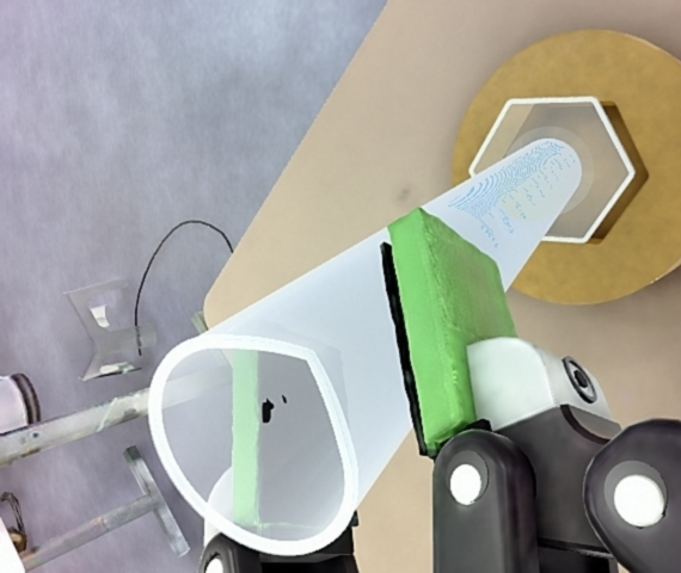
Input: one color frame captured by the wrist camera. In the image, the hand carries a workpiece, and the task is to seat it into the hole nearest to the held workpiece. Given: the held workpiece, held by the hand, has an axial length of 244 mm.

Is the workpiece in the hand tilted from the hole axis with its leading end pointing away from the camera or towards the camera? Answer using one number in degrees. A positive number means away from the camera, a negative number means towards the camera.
+13
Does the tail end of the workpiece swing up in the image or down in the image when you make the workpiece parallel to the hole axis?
up
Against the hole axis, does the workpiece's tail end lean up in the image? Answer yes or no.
no
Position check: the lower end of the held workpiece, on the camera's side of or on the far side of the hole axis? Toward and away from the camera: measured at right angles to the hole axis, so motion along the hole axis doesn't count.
far side
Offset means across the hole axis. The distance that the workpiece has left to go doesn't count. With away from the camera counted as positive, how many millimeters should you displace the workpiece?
-1.3 mm
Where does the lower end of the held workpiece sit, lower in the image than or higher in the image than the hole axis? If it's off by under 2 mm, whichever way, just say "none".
none
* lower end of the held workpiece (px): [548, 170]
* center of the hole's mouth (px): [566, 173]
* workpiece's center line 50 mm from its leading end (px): [528, 189]
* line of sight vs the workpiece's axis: 12°
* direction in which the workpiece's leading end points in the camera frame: [0.40, -0.32, 0.86]
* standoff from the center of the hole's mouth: 20.2 mm
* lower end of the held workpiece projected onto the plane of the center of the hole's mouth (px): [564, 170]
